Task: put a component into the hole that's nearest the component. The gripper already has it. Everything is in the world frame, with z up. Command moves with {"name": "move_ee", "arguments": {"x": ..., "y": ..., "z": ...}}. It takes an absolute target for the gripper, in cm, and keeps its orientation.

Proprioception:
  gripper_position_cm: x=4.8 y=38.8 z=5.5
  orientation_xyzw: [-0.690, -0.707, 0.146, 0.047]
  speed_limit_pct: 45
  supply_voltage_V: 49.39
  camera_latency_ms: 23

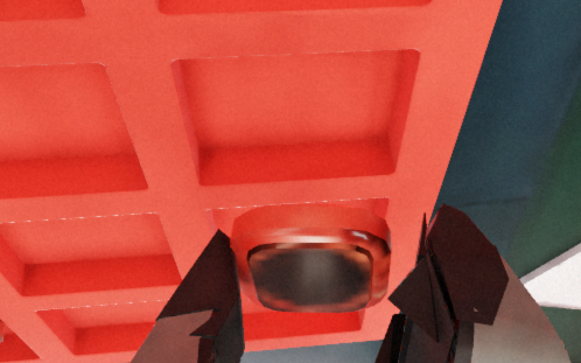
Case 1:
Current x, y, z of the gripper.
x=4.8 y=38.8 z=5.5

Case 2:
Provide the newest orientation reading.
[-0.690, -0.707, 0.146, 0.047]

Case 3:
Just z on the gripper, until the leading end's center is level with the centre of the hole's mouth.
{"name": "move_ee", "arguments": {"x": 4.8, "y": 38.8, "z": 2.5}}
